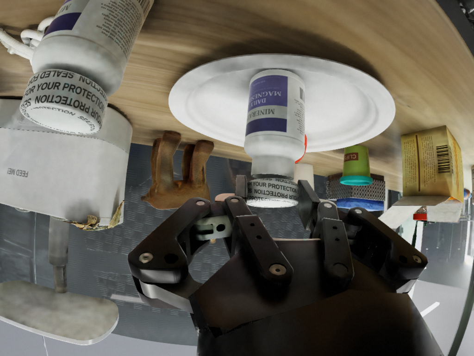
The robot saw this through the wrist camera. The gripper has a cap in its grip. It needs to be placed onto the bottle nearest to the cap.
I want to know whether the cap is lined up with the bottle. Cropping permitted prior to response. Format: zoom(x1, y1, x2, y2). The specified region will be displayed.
zoom(200, 150, 300, 250)
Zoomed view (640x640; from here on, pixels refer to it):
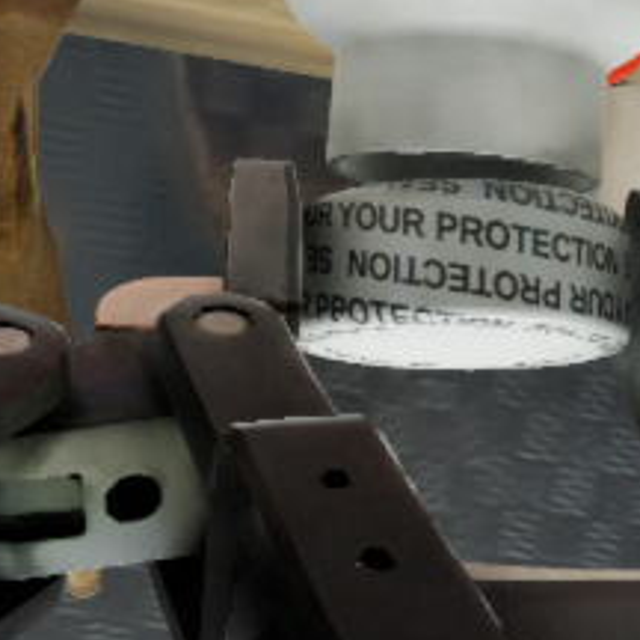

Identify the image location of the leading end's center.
[459, 218]

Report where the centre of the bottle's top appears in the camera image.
[463, 177]

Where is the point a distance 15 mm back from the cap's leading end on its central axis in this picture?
[458, 346]

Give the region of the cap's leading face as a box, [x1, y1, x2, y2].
[293, 174, 624, 253]

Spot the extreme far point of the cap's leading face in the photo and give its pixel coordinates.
[457, 253]

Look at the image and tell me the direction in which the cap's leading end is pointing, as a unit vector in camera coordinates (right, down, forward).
[0.04, -0.97, 0.25]

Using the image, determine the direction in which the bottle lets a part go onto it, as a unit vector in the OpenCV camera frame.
[0.10, -0.99, 0.14]

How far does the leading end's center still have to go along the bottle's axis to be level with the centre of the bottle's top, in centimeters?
0.45 cm

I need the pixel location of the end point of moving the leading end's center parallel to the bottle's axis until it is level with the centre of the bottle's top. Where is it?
[462, 180]

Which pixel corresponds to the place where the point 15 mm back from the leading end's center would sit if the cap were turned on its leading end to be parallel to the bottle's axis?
[448, 346]

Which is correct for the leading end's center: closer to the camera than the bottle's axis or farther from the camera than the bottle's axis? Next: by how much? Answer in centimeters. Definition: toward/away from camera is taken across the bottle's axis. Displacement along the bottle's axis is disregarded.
Farther, 0.24 cm

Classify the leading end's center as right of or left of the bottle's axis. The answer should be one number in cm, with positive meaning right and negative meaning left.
-0.01

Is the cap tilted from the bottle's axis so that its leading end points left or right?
Left

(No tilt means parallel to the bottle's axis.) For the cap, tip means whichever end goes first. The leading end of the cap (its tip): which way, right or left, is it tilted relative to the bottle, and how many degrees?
Left, 4°

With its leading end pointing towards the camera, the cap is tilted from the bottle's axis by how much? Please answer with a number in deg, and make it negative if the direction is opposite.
-6
